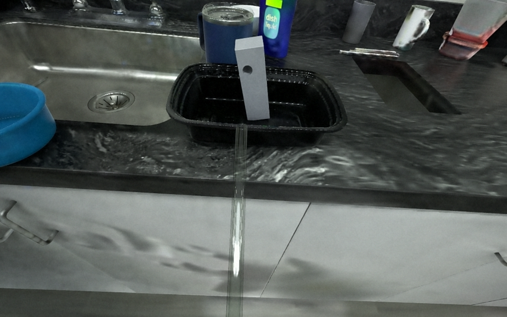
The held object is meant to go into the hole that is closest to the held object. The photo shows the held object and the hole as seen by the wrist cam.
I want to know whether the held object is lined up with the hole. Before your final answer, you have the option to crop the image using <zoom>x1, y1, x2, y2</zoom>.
<zoom>170, 30, 320, 180</zoom>
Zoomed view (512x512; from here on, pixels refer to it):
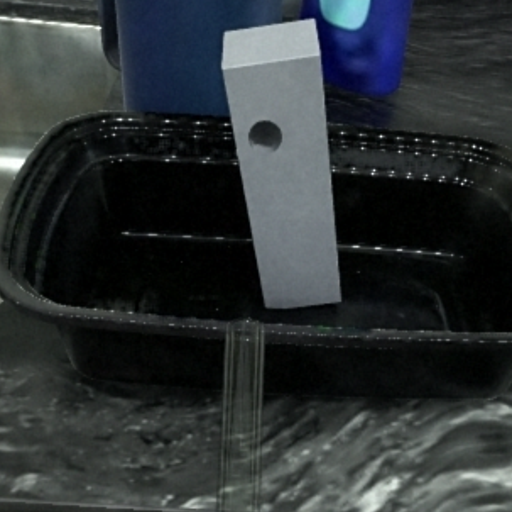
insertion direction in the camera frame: [-0.03, -0.74, 0.67]
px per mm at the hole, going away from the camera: 2.7
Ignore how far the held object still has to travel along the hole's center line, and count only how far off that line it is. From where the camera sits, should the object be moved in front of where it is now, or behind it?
behind
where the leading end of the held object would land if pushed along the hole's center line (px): x=247, y=130
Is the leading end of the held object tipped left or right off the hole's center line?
right
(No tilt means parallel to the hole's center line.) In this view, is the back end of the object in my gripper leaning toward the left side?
Yes
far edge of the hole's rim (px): x=265, y=154
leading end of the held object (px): x=245, y=327
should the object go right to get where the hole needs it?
yes
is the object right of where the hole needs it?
no
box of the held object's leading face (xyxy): [225, 317, 265, 338]
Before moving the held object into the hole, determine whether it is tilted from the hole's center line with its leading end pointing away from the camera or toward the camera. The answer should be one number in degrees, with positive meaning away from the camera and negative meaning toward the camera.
-20
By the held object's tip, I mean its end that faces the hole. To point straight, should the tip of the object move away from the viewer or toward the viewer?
away
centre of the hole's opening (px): x=265, y=137
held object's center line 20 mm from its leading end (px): x=242, y=397
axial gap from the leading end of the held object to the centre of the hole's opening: 113.1 mm
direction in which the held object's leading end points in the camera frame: [0.01, -0.92, 0.39]
